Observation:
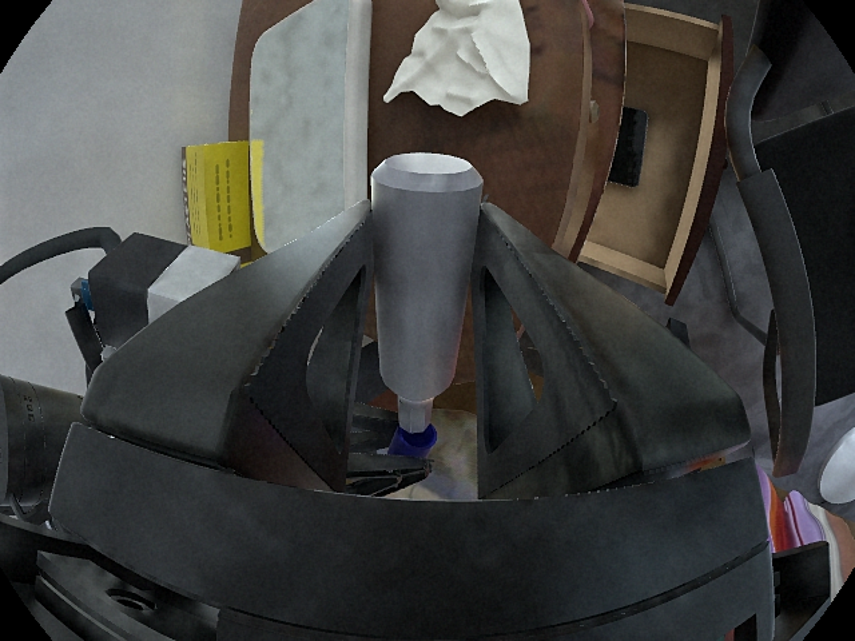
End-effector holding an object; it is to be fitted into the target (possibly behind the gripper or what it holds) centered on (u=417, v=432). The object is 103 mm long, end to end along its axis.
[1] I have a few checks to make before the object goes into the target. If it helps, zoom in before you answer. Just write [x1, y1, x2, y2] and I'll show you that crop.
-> [380, 330, 520, 470]
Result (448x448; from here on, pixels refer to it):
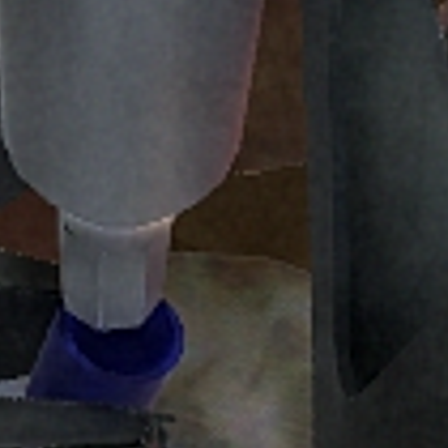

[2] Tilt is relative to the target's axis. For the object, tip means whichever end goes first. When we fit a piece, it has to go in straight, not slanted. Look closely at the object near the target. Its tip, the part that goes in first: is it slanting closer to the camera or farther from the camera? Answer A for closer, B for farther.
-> B

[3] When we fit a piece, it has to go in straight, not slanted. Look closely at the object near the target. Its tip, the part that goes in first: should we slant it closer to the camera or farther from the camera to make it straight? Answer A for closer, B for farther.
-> A

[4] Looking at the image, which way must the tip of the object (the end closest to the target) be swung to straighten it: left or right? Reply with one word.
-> left

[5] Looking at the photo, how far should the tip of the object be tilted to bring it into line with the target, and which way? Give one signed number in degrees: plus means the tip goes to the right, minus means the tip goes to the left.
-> -12°

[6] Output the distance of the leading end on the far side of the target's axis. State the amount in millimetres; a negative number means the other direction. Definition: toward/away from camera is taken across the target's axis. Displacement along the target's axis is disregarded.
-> 1
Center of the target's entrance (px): (121, 328)
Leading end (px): (110, 287)
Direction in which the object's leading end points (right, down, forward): [-0.05, 0.76, 0.65]
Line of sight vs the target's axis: 39°
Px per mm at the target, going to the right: 7.4
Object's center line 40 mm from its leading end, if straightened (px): (211, 65)
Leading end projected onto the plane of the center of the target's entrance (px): (99, 312)
